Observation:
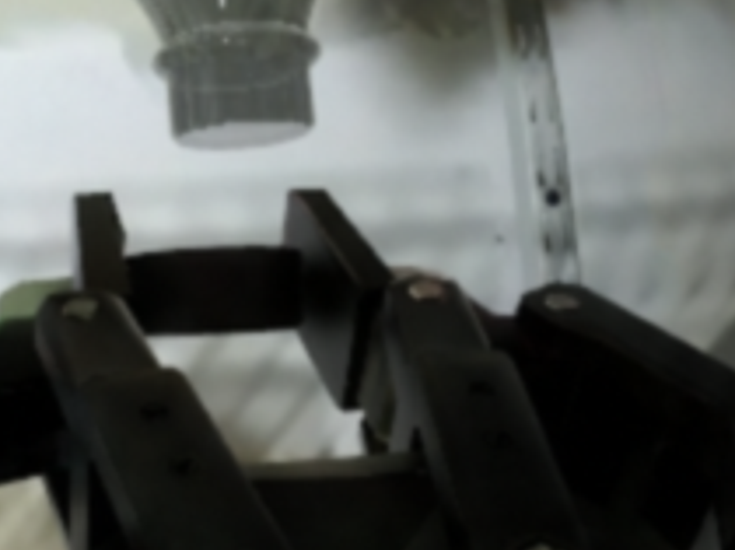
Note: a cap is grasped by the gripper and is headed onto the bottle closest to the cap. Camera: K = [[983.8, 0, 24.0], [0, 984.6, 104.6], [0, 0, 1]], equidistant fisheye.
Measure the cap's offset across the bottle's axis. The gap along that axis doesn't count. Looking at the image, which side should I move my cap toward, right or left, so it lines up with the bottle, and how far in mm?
Right, 6.6 mm
